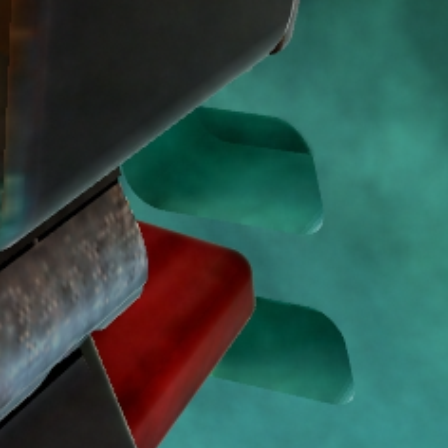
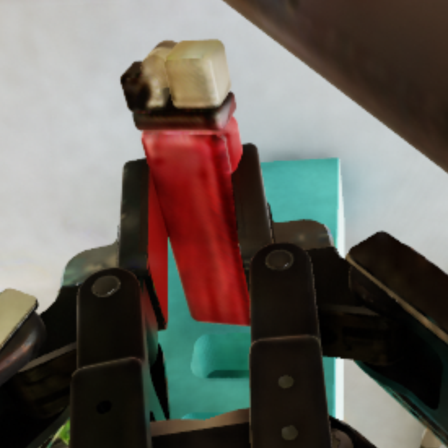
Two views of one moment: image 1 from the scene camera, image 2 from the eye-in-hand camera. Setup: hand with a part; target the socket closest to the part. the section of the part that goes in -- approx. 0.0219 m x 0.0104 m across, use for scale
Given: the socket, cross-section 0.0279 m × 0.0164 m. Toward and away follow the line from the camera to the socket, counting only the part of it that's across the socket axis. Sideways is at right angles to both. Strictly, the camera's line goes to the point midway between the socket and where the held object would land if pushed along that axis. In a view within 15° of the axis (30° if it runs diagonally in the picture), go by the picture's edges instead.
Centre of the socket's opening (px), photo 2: [240, 355]
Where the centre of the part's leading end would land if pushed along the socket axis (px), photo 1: [230, 193]
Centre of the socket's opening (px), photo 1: [213, 165]
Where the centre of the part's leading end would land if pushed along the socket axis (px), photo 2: [237, 344]
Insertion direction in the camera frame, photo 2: [0.14, 0.76, 0.63]
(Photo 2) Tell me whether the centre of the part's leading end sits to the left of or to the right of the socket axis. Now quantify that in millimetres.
Left, 0.3 mm
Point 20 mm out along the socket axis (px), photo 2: [229, 304]
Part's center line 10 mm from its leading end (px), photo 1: [127, 313]
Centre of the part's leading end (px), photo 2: [230, 316]
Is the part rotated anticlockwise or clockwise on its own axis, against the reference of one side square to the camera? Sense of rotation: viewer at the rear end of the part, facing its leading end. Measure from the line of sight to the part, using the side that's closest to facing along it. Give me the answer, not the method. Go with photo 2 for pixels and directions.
Clockwise
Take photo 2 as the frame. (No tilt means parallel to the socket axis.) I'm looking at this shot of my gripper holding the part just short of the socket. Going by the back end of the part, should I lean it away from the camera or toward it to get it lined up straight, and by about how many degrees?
Toward the camera, 3.9°
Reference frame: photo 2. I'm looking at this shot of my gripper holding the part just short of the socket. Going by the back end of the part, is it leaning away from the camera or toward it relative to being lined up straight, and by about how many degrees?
Away from the camera, 3.9°
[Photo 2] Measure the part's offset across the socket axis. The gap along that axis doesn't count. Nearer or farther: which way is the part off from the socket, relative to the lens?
Farther
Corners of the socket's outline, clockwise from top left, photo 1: [100, 92], [307, 120], [328, 239], [131, 205]
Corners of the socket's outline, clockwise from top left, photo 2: [197, 334], [292, 332], [288, 377], [187, 378]
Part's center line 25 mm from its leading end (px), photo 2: [213, 244]
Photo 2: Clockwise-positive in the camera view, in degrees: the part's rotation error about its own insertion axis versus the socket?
10.1°
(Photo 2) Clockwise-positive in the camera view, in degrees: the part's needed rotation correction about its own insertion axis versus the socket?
-10.1°
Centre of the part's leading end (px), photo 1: [176, 251]
